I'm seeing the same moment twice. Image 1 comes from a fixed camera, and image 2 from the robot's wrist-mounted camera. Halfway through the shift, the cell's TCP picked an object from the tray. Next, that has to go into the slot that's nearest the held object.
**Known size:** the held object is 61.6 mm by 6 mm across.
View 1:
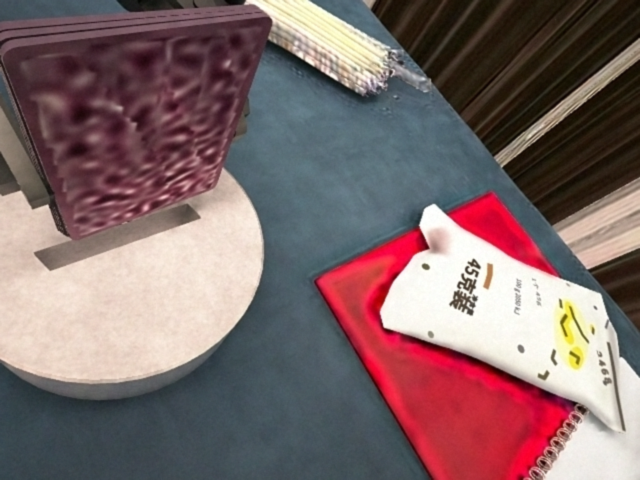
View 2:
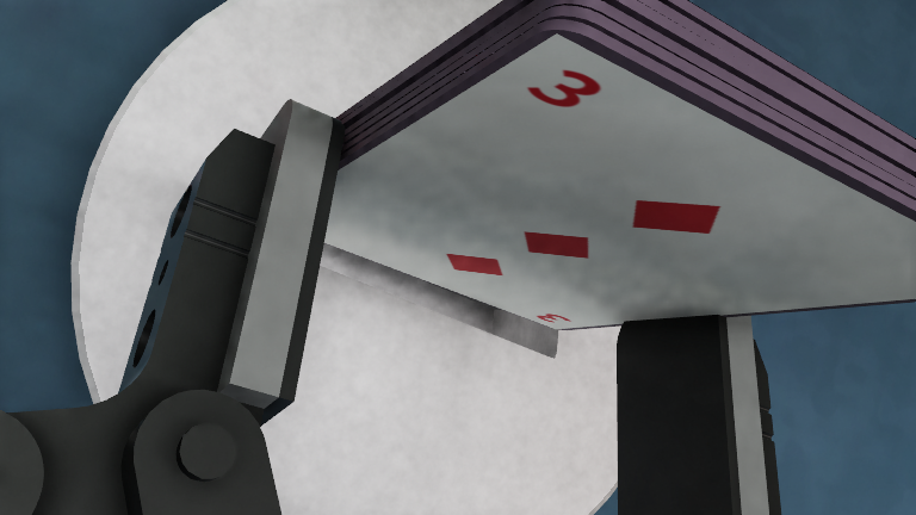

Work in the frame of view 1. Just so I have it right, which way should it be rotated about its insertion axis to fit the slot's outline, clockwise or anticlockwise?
Clockwise

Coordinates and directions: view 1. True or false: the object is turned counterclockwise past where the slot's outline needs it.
True

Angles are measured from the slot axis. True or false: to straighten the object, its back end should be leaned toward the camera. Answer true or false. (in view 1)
false

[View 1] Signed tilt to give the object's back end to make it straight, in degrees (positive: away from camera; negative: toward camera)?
+5°

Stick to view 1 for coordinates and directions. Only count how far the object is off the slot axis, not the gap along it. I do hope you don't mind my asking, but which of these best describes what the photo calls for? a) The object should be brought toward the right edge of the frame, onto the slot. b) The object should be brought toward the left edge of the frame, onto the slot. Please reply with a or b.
b

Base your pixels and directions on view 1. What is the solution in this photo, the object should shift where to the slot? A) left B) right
A

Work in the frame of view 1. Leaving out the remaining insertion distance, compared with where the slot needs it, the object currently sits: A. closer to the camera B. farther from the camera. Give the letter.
B

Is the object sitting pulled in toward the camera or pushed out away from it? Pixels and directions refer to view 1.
Pushed out away from the camera, 3 mm.

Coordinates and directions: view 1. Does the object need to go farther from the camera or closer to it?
Closer to the camera, by 3 mm.
